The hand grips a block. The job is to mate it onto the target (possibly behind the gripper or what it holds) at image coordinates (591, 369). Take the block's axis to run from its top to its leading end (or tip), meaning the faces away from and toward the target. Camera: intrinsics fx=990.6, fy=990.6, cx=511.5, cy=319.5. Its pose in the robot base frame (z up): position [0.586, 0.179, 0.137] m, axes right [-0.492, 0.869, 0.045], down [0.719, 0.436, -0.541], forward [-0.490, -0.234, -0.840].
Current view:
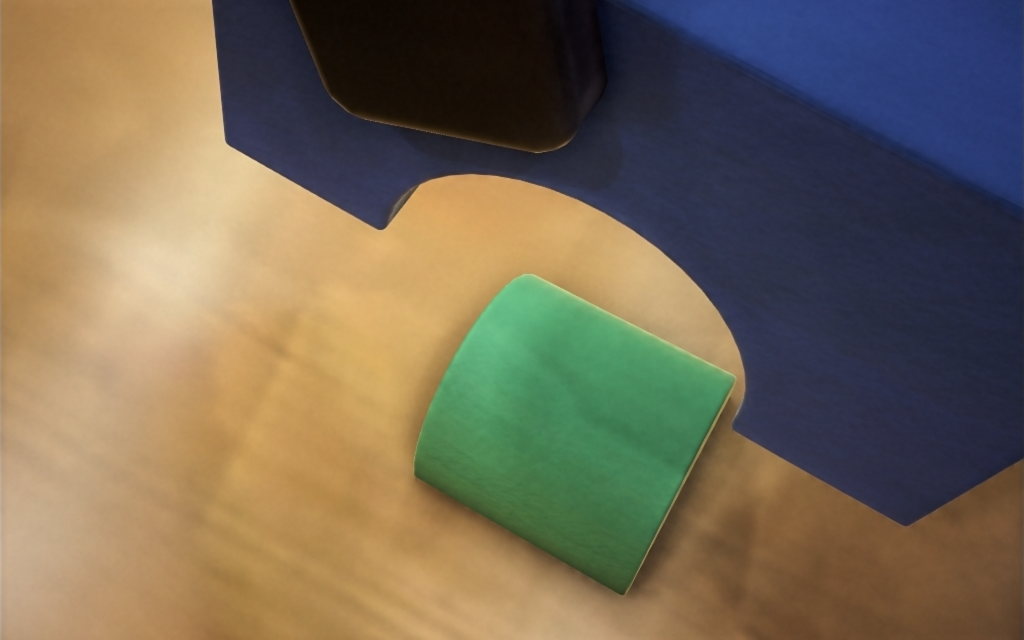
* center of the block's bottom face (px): (628, 204)
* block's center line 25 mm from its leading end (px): (715, 28)
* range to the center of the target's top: 13.7 cm
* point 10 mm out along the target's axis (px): (600, 330)
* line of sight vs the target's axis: 31 deg
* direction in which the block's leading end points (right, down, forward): [-0.19, 0.49, 0.85]
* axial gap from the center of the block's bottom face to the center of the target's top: 37.6 mm
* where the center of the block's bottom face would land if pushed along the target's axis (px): (589, 380)

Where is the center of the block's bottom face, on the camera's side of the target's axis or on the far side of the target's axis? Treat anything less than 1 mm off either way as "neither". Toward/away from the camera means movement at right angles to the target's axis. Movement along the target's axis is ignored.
camera's side

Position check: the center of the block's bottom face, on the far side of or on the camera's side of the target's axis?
camera's side

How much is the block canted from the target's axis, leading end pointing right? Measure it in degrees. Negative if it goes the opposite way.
-9

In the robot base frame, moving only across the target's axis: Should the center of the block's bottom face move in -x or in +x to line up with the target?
-x

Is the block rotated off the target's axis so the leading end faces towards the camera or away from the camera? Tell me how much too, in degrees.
away, 1 deg

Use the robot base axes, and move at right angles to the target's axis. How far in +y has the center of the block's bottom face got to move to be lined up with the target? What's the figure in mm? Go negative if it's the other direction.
-0.5

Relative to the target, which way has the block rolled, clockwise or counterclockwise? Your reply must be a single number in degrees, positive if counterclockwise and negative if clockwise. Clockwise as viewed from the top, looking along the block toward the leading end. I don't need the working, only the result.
+2

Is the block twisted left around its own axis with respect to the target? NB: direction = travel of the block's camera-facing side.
no

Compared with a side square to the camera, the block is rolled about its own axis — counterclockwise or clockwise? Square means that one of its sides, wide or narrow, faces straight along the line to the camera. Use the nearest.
clockwise

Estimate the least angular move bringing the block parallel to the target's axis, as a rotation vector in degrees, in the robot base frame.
[9, 1, 0]

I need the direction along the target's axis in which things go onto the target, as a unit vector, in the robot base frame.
[0.00, 0.00, -1.00]

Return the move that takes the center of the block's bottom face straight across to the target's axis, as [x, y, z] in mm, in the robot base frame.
[-1.8, -0.5, 0.0]
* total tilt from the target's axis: 9 deg
